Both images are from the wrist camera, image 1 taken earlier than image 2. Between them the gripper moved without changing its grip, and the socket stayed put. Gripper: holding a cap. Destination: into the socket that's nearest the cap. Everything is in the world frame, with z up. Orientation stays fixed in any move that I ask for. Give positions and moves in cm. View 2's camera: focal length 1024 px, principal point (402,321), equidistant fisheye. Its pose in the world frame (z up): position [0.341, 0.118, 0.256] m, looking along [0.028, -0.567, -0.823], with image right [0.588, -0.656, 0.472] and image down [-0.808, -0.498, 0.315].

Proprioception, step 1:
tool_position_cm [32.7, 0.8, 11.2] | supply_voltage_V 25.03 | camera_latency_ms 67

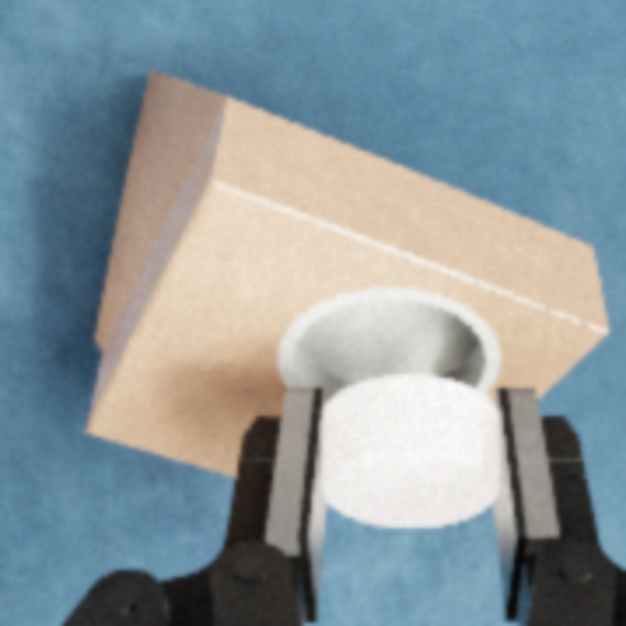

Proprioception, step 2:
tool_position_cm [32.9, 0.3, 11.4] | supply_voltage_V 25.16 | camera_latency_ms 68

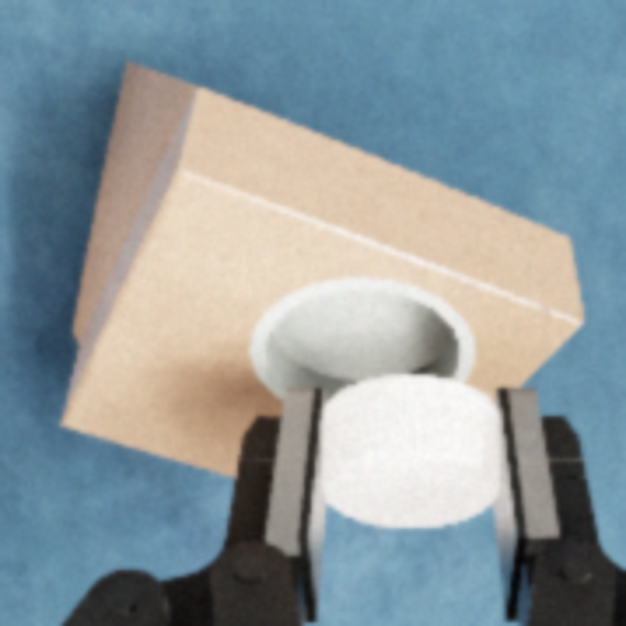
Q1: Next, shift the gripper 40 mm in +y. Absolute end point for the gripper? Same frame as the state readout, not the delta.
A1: [32.9, 4.3, 11.4]
